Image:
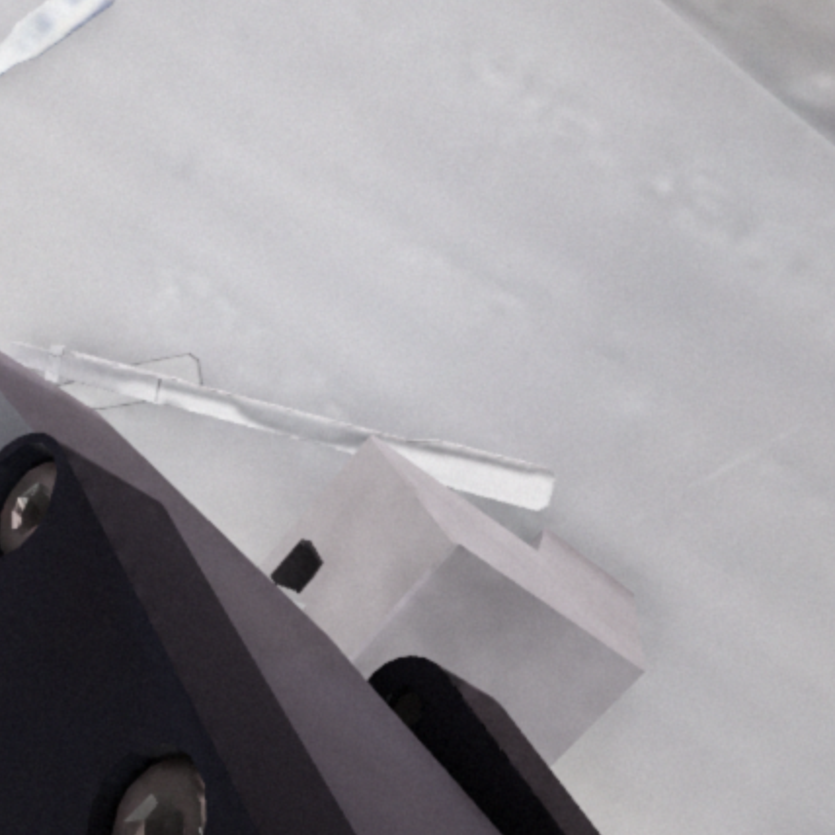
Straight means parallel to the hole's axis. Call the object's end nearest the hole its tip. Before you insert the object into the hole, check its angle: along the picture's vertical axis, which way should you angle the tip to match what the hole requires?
Down
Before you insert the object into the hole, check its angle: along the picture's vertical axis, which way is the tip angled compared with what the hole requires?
Up
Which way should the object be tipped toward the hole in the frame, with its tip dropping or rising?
dropping
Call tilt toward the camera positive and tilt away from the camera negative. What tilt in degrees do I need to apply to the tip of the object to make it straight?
+22°
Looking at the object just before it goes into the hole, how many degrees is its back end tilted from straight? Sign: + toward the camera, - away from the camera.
+22°
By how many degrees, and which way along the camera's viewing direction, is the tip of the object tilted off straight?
22° away from the camera
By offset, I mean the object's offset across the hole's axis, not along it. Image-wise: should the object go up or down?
Up
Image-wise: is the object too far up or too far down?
Too far down
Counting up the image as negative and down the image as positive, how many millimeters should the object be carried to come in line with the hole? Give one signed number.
-2.5 mm
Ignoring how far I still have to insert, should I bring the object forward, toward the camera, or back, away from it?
I should bring it back.
